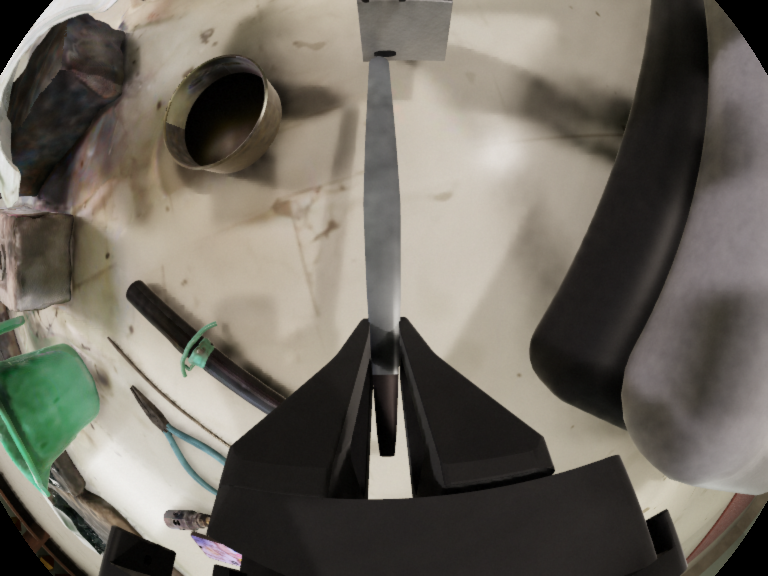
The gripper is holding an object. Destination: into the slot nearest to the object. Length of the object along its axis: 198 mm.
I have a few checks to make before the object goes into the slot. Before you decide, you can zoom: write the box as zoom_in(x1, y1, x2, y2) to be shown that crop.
zoom_in(330, 30, 430, 130)
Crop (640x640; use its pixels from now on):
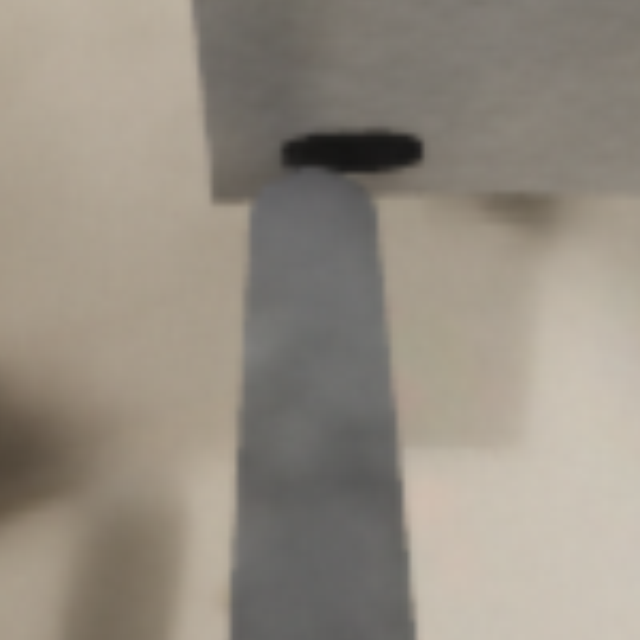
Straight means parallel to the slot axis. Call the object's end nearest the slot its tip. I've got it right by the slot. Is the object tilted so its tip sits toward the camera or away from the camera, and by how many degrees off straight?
Tip toward the camera, 2°
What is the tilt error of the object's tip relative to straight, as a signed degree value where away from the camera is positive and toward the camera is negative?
-2°
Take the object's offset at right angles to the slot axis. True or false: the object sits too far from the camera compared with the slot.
True
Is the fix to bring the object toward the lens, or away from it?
Toward the lens, 3 mm.
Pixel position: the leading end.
x=312, y=182
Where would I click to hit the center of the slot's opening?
x=352, y=152
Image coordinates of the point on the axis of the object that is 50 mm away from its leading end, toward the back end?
x=321, y=543
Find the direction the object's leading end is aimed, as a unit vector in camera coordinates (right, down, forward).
[-0.02, -0.98, 0.19]
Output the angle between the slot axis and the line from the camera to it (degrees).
32°
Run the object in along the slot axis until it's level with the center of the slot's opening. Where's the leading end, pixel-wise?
x=312, y=176
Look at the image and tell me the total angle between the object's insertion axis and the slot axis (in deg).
2°
